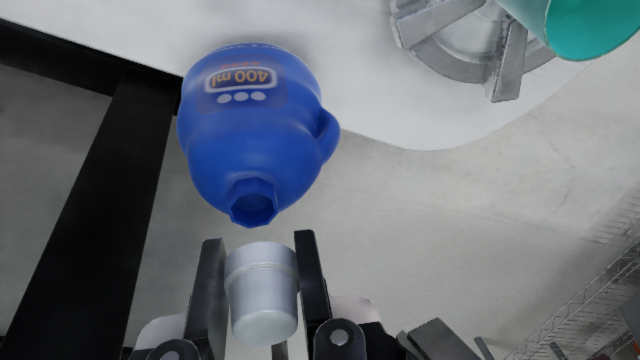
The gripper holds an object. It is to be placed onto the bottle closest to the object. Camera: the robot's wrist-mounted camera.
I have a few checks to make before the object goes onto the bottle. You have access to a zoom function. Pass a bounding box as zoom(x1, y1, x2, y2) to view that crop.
zoom(140, 130, 370, 360)
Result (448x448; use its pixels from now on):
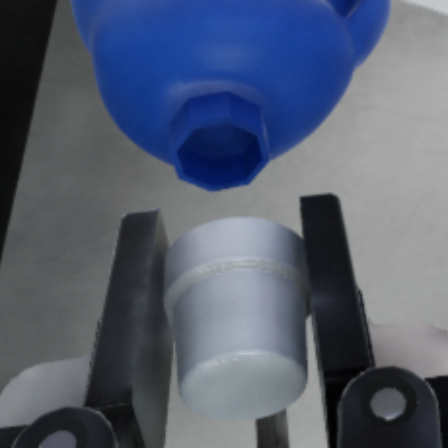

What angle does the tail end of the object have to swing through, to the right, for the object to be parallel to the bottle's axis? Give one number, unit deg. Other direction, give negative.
0

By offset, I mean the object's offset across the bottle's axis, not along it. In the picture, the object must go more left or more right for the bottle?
More left

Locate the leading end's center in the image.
x=237, y=263

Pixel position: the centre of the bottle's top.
x=220, y=156

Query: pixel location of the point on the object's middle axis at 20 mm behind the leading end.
x=244, y=369

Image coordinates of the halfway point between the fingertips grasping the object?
x=237, y=247

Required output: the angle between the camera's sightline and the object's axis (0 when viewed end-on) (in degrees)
52°

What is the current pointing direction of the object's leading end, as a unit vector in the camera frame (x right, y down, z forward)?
[-0.15, -0.65, 0.75]

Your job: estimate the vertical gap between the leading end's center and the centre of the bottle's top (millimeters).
27.1 mm

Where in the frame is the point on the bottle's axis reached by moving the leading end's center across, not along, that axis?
x=224, y=264

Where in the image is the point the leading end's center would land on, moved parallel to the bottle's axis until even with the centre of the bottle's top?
x=231, y=155

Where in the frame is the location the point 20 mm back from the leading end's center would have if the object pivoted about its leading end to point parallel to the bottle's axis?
x=243, y=366
